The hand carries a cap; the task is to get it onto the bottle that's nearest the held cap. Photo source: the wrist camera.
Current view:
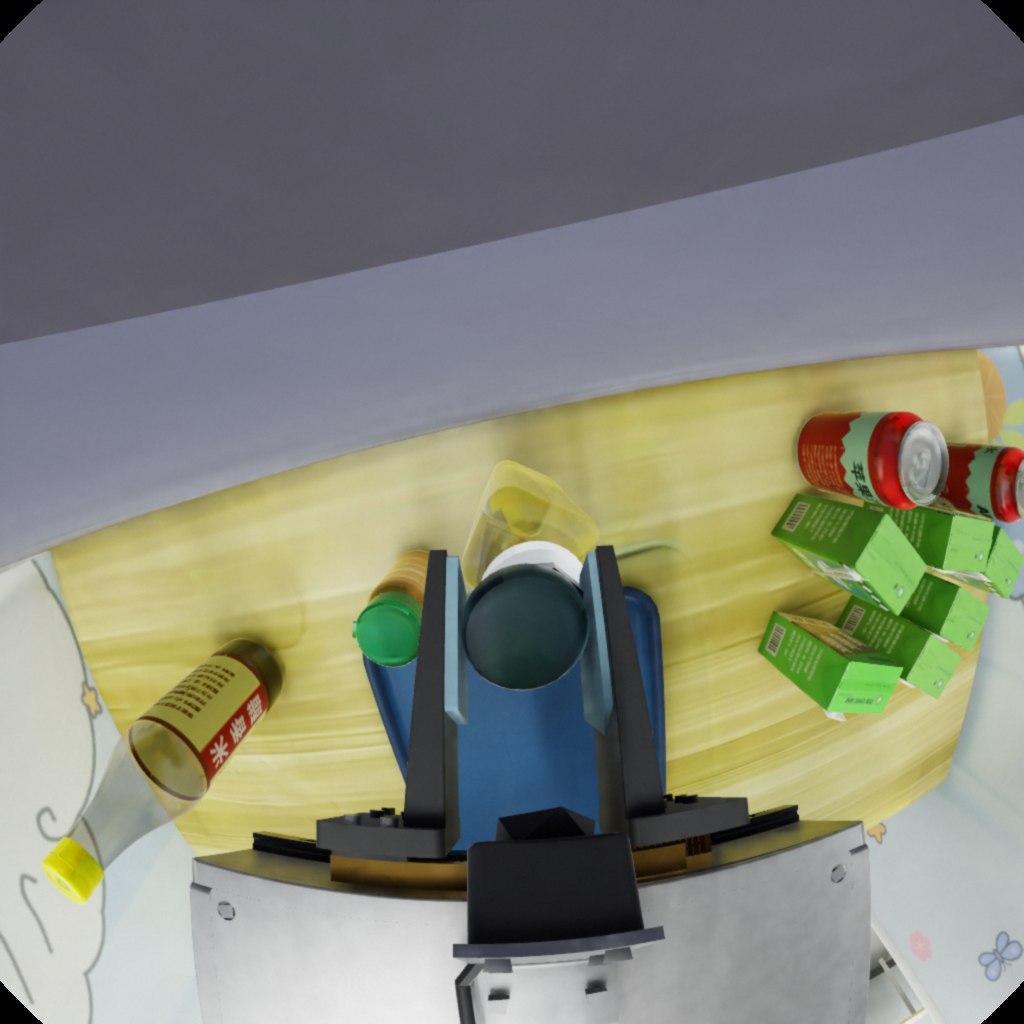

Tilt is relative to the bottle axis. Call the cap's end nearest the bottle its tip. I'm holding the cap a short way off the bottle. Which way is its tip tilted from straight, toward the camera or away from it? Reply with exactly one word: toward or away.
away

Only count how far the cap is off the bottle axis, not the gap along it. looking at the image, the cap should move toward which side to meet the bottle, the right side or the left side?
the right side

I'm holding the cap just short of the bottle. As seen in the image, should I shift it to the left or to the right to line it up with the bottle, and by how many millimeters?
To the right, 4.2 mm
